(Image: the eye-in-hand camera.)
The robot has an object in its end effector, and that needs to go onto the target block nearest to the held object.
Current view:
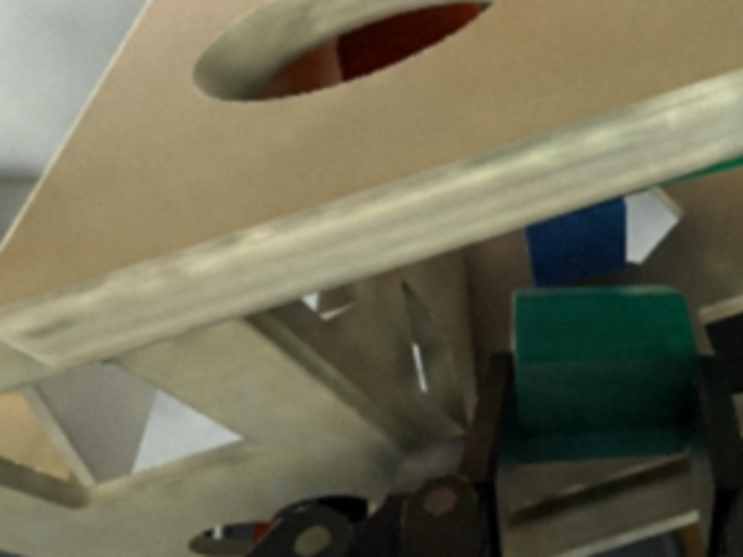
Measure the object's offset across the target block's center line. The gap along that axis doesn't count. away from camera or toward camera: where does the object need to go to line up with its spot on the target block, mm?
away from camera, 2.9 mm
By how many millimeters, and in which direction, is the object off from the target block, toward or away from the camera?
2.9 mm toward the camera
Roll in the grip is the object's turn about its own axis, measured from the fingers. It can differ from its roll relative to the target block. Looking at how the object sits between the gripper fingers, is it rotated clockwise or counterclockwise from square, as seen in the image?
Clockwise
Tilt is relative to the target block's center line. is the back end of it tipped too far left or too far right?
left
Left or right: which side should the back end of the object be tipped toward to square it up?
Right
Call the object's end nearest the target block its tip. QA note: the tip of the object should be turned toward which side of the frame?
Left
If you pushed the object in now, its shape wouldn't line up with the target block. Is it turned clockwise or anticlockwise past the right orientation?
It's turned clockwise past it.
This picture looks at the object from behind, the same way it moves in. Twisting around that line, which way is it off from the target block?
Clockwise.
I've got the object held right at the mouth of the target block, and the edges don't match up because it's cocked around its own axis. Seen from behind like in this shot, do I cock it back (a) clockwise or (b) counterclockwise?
b
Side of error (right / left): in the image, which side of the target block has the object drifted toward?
Left
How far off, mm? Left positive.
1.2 mm
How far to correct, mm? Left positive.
-1.2 mm
